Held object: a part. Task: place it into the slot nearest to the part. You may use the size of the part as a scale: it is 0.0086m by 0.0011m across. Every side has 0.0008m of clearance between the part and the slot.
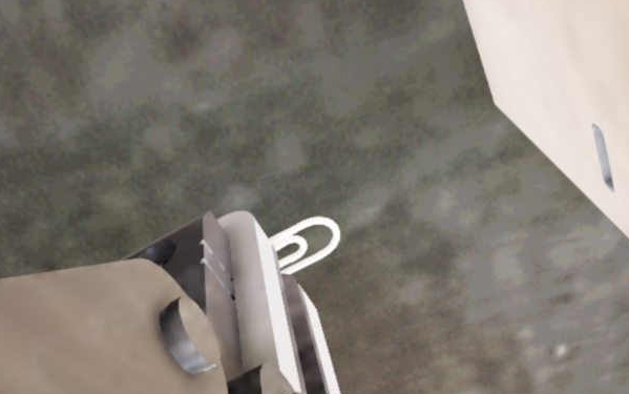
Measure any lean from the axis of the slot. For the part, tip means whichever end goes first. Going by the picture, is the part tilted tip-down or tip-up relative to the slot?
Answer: tip-up
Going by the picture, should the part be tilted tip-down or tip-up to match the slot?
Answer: tip-down
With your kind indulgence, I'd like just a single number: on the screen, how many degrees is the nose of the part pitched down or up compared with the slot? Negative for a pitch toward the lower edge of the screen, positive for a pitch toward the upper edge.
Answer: +2°
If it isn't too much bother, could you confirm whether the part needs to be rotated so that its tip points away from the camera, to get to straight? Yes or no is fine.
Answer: No
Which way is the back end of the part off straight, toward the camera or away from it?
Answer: Toward the camera, by 2°.
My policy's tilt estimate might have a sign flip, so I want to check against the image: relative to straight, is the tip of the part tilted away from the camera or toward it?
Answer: The tip is tilted away from the camera.
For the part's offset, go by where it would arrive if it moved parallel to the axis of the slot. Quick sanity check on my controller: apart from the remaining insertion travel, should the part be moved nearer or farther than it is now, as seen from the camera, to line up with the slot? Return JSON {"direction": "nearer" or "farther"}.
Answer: {"direction": "nearer"}
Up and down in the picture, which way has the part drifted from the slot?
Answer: Up
